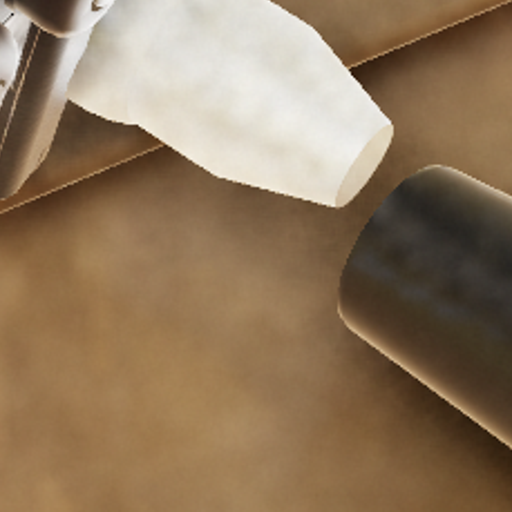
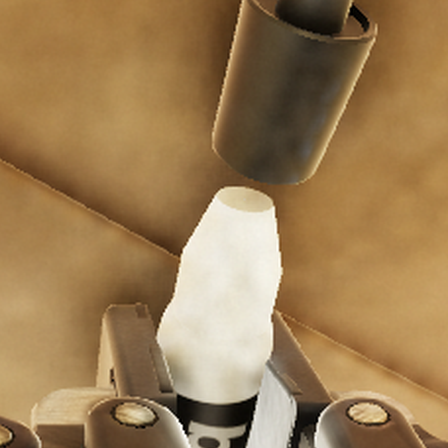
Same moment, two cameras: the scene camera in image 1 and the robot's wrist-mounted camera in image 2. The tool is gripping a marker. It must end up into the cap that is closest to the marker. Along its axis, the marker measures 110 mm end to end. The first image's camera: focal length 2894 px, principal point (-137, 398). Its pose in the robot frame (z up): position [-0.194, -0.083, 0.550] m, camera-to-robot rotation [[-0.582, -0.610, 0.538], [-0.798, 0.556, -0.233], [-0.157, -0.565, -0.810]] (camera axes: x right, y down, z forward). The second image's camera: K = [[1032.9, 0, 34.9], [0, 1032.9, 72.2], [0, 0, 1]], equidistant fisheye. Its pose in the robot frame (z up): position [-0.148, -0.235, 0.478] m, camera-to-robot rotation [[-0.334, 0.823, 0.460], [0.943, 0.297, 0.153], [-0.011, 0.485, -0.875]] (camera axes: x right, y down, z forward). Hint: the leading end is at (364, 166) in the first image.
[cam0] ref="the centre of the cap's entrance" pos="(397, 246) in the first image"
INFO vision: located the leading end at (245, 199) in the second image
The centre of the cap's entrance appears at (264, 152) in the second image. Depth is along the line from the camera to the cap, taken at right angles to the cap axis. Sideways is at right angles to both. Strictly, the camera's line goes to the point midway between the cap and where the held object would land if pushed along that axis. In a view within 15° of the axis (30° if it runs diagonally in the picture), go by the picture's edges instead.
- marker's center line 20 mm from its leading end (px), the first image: (166, 39)
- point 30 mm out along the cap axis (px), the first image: (122, 78)
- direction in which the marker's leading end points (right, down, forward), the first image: [0.77, 0.55, -0.32]
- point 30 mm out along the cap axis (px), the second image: (206, 311)
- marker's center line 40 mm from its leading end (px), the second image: (194, 428)
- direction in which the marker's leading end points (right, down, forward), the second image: [0.10, -0.94, -0.32]
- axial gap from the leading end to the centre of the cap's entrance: 5 mm
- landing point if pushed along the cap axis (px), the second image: (255, 169)
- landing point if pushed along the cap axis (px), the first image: (413, 195)
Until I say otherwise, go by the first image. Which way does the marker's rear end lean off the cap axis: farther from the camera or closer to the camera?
closer
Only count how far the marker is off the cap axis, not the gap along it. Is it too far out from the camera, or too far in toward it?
Too far in toward the camera, 3 mm.
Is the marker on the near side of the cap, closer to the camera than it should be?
Yes
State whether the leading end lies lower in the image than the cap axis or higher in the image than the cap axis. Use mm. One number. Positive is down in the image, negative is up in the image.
-4
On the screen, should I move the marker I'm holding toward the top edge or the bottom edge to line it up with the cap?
bottom
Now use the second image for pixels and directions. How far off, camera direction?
5 mm too close to the camera.
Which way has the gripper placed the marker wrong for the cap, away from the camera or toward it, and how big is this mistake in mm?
Toward the camera, 5 mm.
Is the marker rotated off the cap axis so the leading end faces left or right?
left
